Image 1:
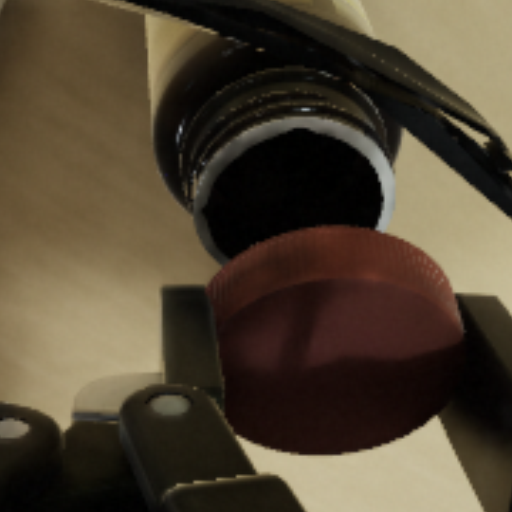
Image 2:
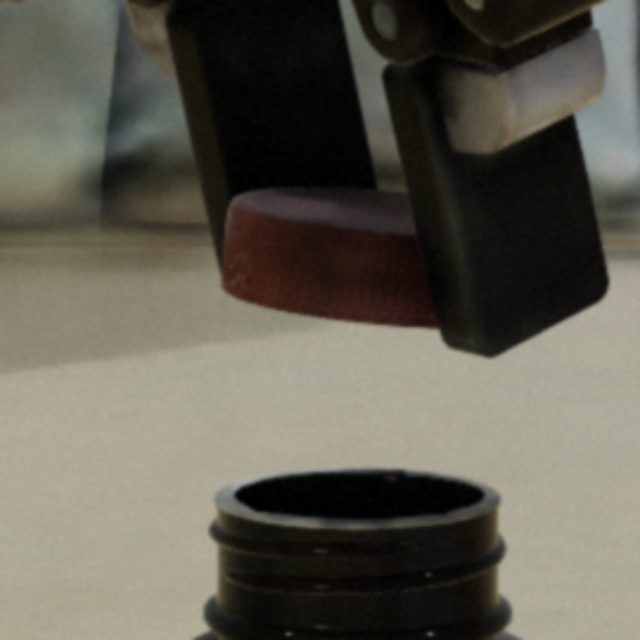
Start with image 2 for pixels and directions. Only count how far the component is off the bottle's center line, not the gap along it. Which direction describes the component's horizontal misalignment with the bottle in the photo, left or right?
Right
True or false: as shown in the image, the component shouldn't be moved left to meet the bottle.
False
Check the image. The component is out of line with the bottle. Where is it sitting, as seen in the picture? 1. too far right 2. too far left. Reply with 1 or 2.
1
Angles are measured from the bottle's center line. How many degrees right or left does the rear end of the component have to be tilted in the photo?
5° left.
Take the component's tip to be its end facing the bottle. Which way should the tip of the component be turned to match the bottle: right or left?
Right
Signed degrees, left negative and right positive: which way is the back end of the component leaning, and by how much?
+5°
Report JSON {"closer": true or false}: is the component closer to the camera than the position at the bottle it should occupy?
{"closer": false}
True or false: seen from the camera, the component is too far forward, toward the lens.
False
